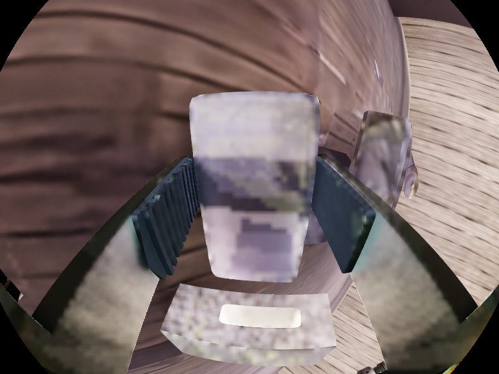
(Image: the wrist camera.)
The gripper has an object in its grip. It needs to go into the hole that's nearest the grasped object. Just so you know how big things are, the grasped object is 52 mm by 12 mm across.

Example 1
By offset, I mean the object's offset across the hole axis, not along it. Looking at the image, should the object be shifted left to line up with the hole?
No
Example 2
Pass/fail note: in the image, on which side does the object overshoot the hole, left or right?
Left
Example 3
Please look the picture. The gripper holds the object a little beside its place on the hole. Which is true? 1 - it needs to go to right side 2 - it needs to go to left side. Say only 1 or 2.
1
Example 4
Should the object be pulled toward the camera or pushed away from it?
pulled
